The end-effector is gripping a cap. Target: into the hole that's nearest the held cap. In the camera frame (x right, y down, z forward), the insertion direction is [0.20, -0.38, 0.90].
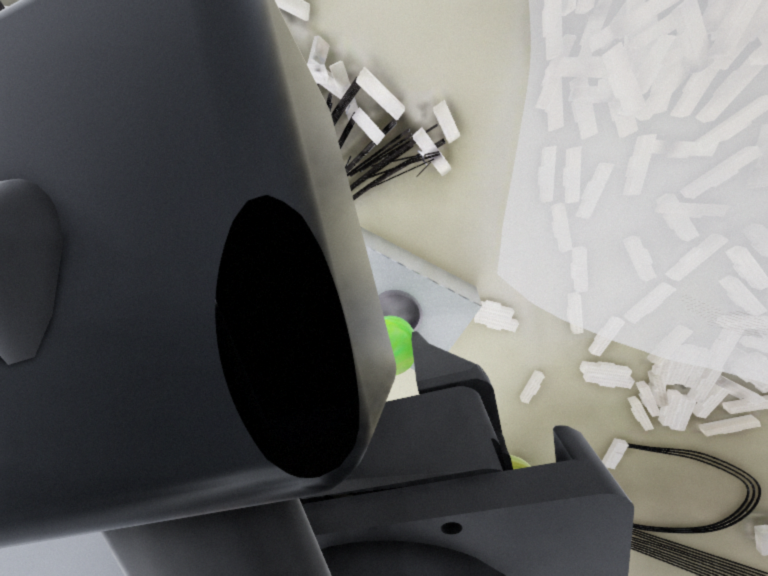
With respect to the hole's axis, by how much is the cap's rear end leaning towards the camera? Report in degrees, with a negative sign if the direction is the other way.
+10
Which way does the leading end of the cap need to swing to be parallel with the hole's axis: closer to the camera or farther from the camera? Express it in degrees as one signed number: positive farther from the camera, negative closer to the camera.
-10
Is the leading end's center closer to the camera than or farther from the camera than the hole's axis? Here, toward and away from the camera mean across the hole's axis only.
farther
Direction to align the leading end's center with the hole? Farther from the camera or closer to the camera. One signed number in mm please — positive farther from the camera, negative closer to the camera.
-7.6
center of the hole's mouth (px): (396, 314)
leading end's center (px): (390, 338)
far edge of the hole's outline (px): (389, 333)
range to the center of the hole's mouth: 17.4 cm
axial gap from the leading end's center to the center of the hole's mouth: 17.0 mm
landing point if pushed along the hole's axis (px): (395, 324)
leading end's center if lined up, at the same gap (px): (391, 327)
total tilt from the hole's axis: 11°
